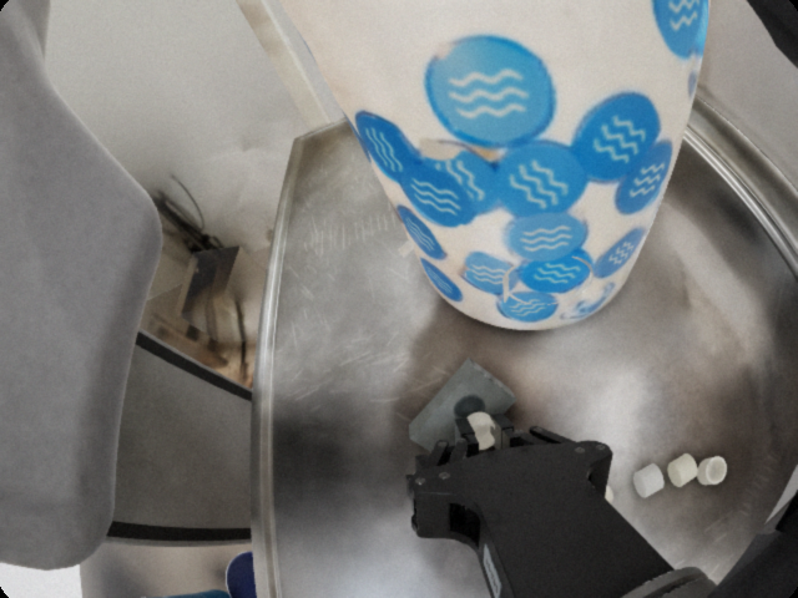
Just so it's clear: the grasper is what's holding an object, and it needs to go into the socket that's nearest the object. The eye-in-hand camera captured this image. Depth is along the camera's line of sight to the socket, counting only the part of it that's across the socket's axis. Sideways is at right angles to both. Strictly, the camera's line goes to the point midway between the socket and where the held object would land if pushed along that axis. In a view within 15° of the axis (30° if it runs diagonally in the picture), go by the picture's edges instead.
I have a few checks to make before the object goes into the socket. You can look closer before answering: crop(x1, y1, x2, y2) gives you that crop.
crop(400, 370, 530, 500)
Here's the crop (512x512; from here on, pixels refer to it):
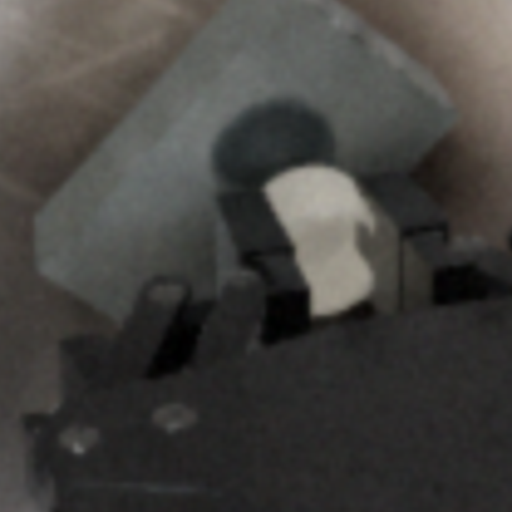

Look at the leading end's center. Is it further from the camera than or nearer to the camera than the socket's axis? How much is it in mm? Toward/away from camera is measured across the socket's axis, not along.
11.6 mm further
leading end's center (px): [303, 217]
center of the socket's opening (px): [274, 157]
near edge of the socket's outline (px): [253, 104]
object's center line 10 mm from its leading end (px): [319, 248]
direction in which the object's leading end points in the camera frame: [-0.03, -0.13, 0.99]
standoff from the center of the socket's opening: 0.6 mm
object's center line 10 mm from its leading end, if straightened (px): [316, 249]
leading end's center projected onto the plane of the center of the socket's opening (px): [303, 215]
